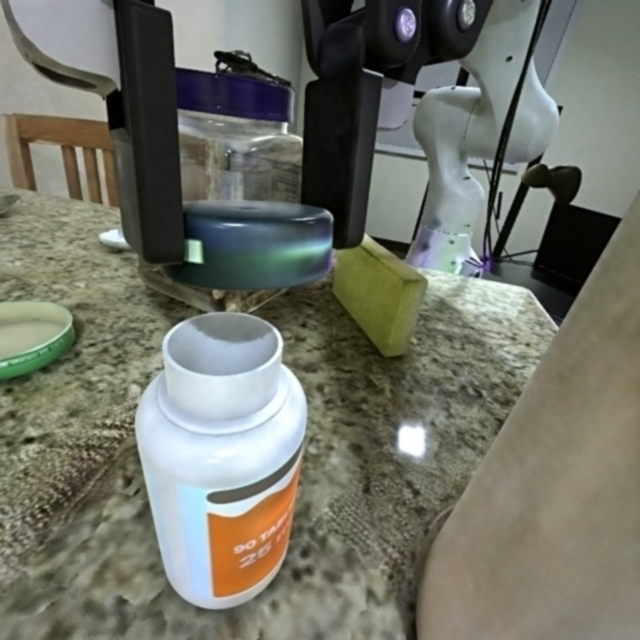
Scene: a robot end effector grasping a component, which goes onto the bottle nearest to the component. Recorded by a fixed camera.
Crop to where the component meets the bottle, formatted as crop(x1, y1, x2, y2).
crop(40, 130, 340, 430)
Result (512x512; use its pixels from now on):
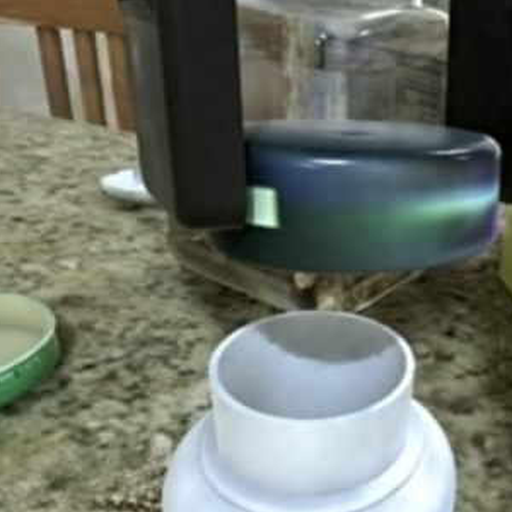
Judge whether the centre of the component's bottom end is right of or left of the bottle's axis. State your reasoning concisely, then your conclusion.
Leading end at [357, 230], bottle at [315, 359]
Gap along the axis ≈ 22.4 mm
Pushed straight on, it lands at [354, 358]
Its miss has a component of 38.5 px right
Scale that way ≈ 6.35 px/mm
Offset = 38.5 / 6.35 = 6.1 mm
Final answer: right
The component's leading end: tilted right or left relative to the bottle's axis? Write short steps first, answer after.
Leading end at [357, 230]
10 mm back along its center line: [354, 159]
If it were straight, that would be at [358, 161]
The difference has a component of 3.7 px left
At about 7.5 px/mm, that's 3.7 / 7.5 = 0.5 mm
Its upper end leans asin(0.5 / 10) = 3° that way, so its leading end points right
Final answer: right
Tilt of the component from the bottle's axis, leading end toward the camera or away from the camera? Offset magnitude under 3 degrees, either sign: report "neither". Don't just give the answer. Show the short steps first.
Leading end at [357, 230]
10 mm back along its center line: [354, 159]
If it were straight, that would be at [358, 161]
The difference has a component of 3.1 px away from the camera
At about 2.18 px/mm, that's 3.1 / 2.18 = 1.4 mm
Its upper end leans asin(1.4 / 10) = 8° that way, so its leading end points toward the camera
Final answer: toward
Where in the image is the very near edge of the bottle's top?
[312, 426]
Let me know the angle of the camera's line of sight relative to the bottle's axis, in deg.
55
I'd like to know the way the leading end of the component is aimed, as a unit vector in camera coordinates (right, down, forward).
[-0.05, 0.92, 0.40]
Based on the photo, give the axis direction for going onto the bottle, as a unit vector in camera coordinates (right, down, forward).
[-0.13, 0.85, 0.51]
